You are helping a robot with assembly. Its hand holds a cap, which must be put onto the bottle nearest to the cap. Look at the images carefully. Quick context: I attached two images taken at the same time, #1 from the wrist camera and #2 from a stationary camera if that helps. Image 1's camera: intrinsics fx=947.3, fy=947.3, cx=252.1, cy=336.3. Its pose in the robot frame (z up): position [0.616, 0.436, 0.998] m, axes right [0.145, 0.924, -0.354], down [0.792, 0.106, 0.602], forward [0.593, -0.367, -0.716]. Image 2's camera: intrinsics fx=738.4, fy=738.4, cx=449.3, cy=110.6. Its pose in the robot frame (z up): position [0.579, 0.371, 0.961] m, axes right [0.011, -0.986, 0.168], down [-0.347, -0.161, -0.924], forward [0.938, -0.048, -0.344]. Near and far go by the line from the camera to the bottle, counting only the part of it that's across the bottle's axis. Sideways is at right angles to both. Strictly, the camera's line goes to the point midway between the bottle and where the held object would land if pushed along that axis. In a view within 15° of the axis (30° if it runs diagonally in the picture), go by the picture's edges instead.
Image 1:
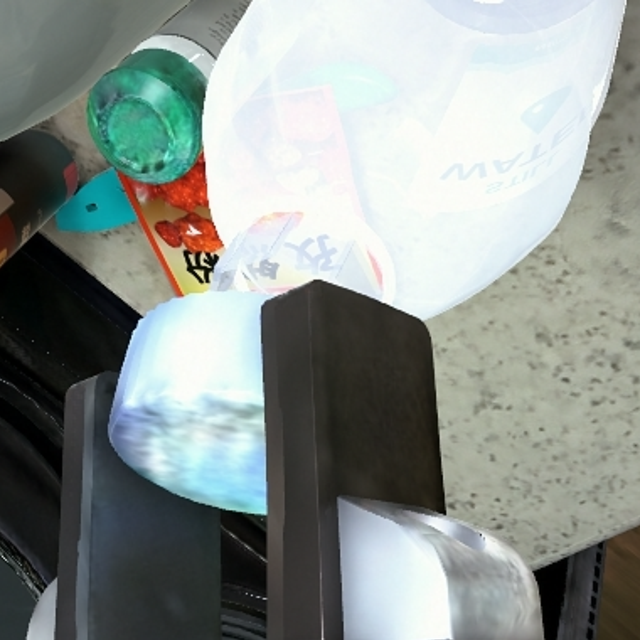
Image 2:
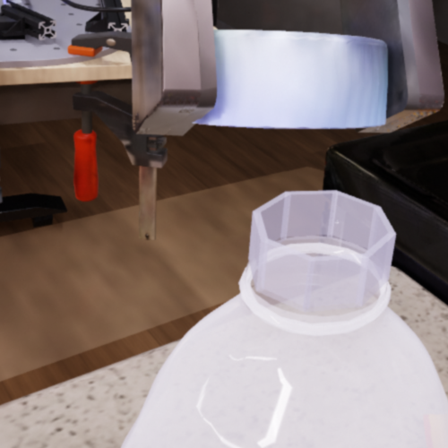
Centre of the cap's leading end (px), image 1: (257, 364)
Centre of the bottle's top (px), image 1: (281, 323)
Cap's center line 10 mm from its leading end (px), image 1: (243, 432)
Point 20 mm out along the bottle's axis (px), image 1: (235, 405)
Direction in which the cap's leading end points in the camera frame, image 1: [0.17, -0.82, 0.54]
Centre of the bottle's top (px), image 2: (324, 222)
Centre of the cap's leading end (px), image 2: (285, 122)
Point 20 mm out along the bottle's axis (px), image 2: (336, 127)
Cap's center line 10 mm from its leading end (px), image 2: (286, 61)
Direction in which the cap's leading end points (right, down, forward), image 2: [-0.04, 1.00, 0.04]
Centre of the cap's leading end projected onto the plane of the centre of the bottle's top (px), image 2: (272, 250)
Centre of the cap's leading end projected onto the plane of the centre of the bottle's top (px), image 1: (316, 260)

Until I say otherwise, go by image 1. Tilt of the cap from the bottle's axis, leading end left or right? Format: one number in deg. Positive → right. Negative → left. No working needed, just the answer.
-15

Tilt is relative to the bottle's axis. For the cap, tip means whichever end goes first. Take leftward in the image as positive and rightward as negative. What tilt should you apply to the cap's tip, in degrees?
-15°

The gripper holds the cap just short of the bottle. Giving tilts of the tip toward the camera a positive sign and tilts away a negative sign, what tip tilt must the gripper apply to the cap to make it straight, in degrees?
-12°

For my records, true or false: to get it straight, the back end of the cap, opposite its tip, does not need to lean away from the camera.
True

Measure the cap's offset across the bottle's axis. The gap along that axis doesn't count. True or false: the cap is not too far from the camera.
True

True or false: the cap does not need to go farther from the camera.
False
